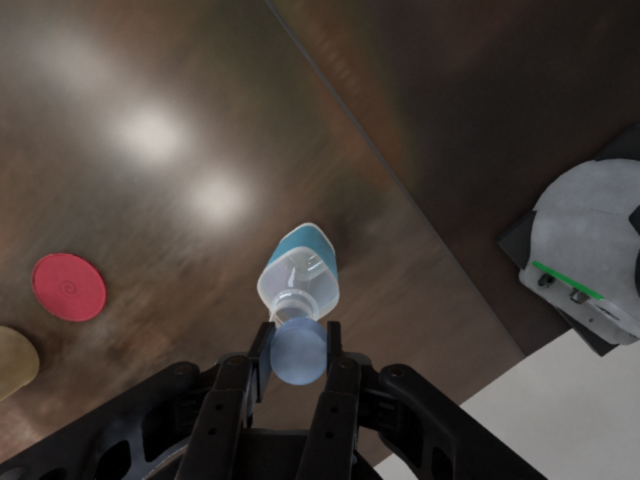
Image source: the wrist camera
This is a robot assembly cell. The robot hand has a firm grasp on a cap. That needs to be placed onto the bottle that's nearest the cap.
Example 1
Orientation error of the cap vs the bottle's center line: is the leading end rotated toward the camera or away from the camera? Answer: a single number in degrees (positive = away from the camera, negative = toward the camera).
14

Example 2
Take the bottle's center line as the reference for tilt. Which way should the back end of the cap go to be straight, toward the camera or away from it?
Away from the camera, by 14°.

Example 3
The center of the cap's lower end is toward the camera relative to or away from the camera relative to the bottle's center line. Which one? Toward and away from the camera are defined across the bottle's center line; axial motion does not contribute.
away

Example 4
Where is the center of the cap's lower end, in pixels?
(301,344)

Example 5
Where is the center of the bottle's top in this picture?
(291,326)

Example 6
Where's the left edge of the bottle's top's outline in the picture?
(268,322)

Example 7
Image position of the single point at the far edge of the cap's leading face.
(296,371)

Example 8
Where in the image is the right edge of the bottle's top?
(313,329)

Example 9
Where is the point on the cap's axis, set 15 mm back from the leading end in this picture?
(298,355)

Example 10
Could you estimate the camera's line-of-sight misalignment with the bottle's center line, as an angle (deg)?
32°

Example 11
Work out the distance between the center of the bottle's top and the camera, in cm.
18.5 cm

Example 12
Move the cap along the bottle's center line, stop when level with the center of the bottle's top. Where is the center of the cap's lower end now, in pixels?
(303,330)
